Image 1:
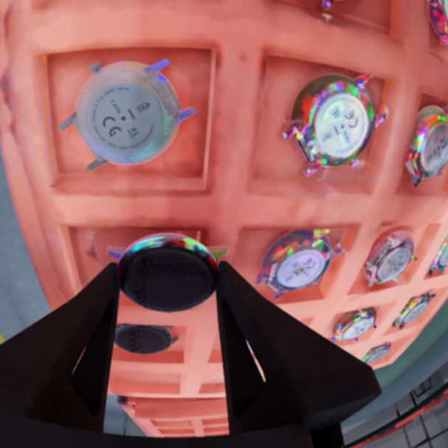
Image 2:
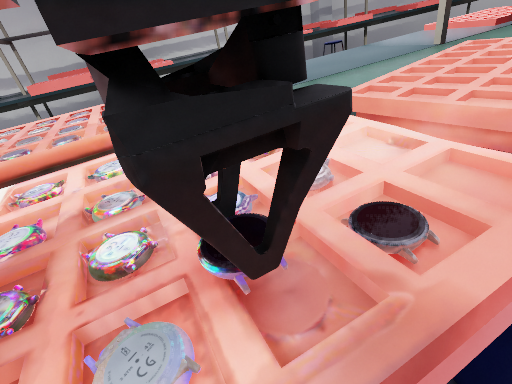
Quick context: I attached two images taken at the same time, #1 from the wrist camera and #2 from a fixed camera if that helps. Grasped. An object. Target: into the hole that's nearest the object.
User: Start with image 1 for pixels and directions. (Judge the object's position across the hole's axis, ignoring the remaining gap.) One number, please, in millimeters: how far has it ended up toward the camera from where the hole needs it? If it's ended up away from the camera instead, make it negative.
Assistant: +18.7 mm

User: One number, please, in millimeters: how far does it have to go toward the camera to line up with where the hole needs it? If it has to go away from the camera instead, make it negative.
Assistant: -18.7 mm

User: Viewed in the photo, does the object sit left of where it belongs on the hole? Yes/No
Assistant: No

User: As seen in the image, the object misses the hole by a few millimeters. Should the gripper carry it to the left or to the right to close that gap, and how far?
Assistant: To the left, 17.7 mm

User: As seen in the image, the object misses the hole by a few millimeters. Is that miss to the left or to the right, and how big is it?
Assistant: To the right, 17.7 mm
